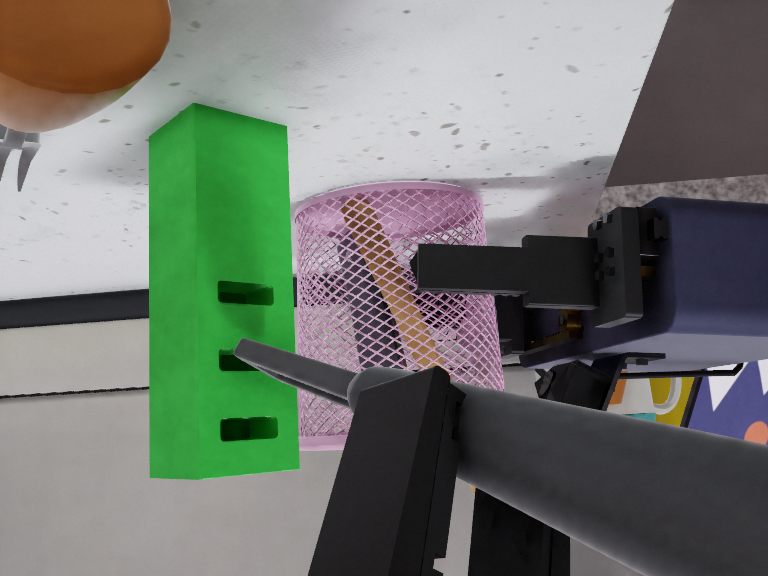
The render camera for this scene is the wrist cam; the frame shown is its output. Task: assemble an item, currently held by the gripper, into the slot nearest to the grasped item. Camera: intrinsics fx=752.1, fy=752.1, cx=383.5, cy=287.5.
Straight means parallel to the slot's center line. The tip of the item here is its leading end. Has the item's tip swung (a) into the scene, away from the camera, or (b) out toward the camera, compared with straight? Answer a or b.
a
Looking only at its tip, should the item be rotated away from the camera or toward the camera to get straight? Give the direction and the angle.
Toward the camera, 10°
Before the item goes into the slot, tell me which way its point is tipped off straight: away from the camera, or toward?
Away
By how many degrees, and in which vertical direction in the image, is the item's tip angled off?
13° up
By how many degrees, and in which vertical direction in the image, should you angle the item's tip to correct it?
13° down
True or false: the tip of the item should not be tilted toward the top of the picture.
True
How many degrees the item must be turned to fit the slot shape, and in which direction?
27° counterclockwise
